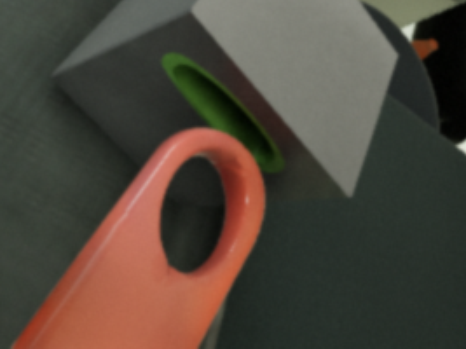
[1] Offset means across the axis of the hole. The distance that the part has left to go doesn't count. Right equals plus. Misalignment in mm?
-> 5 mm
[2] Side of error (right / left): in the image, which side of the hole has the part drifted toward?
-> Right
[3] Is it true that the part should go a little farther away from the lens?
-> No
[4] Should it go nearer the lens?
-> Yes
